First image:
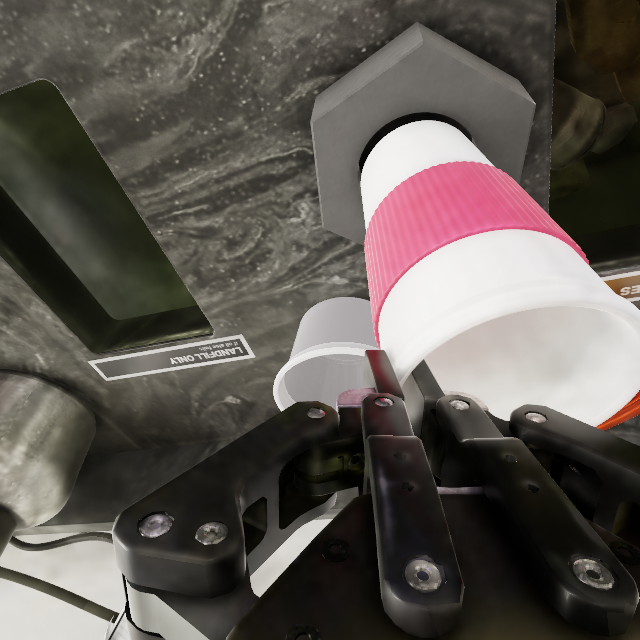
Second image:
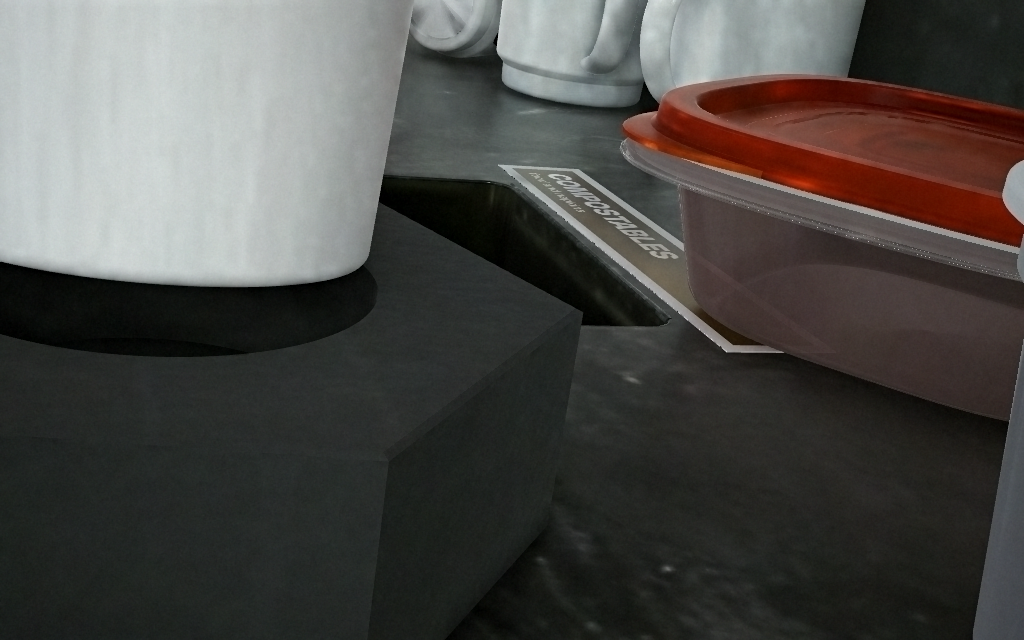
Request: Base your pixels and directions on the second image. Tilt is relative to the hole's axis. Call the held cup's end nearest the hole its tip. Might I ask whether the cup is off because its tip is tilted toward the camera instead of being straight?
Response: Yes
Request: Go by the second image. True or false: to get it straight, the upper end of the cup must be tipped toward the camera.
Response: True
